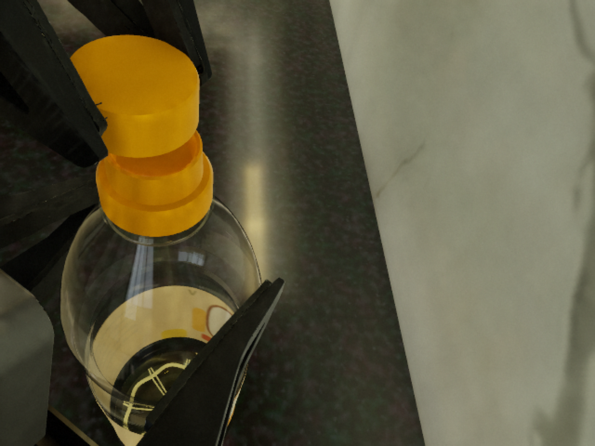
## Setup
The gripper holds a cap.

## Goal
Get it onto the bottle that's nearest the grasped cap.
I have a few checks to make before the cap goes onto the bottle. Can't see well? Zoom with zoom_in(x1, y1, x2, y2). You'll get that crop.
zoom_in(20, 0, 250, 230)
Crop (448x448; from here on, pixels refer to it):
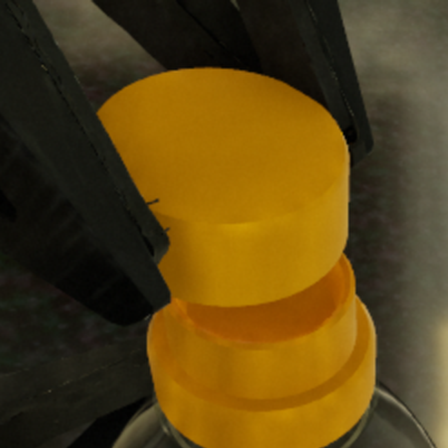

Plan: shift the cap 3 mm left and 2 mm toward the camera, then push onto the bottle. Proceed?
Not yet. That move goes the wrong way. Move the cap 3 mm right and 2 mm toward the camera. Then guide it straight on.

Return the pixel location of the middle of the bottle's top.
(259, 277)

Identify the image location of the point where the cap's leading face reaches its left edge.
(102, 224)

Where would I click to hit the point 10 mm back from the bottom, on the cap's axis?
(223, 157)

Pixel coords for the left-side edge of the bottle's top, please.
(157, 281)

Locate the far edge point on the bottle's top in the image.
(252, 213)

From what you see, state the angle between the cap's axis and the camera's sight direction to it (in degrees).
48 degrees

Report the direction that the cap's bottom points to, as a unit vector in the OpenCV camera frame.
[-0.20, 0.57, 0.80]

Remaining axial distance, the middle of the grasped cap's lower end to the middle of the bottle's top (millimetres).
8 mm

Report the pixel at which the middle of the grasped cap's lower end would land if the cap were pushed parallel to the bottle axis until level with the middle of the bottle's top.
(234, 269)
